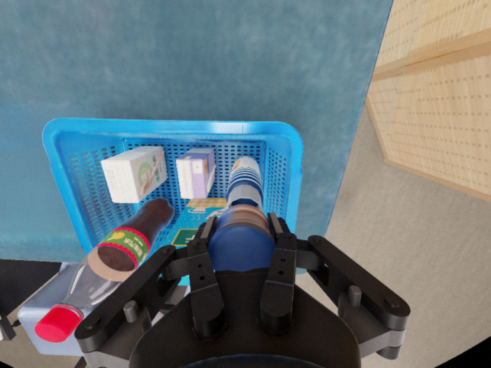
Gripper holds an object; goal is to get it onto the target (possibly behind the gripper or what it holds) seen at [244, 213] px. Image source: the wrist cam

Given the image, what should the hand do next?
Swing the object's rear end 5 degrees farther from the camera, pivoting on its leading end. Shift the object 0.47 cm farther from the camera. Then guide it straight on.
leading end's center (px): x=243, y=228
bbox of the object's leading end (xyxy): [217, 204, 269, 250]
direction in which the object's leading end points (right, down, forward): [0.01, -0.29, 0.96]
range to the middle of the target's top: 20.1 cm
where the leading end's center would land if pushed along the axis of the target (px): x=243, y=209
